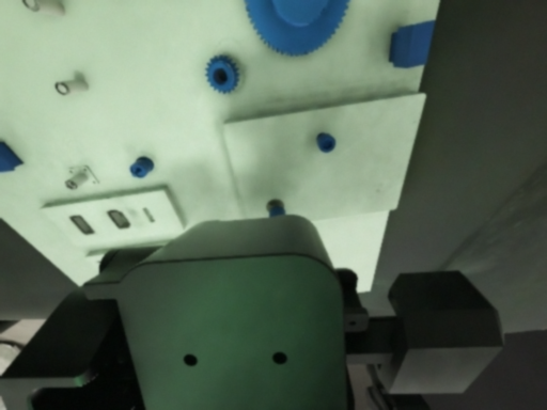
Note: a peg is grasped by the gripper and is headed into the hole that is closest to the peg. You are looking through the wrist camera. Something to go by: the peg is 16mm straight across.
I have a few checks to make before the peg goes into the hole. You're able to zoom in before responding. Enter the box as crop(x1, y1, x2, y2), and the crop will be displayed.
crop(210, 140, 320, 250)
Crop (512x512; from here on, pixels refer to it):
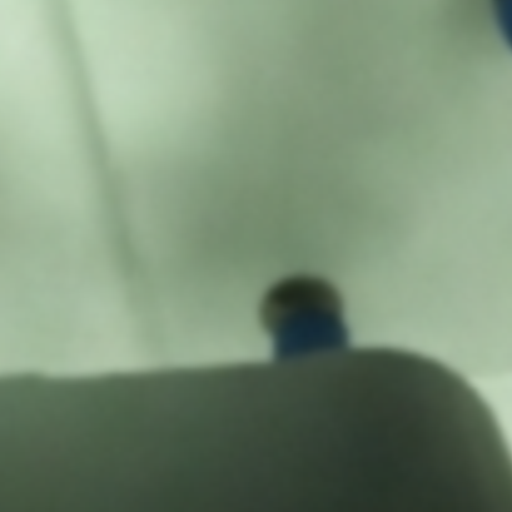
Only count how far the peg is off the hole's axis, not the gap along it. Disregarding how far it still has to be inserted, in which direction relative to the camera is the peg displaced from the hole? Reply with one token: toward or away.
away
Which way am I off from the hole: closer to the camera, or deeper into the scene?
Deeper into the scene.
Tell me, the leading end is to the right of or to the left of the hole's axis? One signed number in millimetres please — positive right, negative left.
1.3
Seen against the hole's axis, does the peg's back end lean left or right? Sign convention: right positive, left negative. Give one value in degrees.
-5.3
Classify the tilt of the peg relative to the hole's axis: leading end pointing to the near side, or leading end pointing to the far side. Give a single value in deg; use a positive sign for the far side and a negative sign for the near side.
-4.3
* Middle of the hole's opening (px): (301, 311)
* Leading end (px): (311, 337)
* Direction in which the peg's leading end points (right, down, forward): [0.02, -0.64, 0.77]
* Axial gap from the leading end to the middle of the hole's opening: 3.3 mm
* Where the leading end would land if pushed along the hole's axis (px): (310, 327)
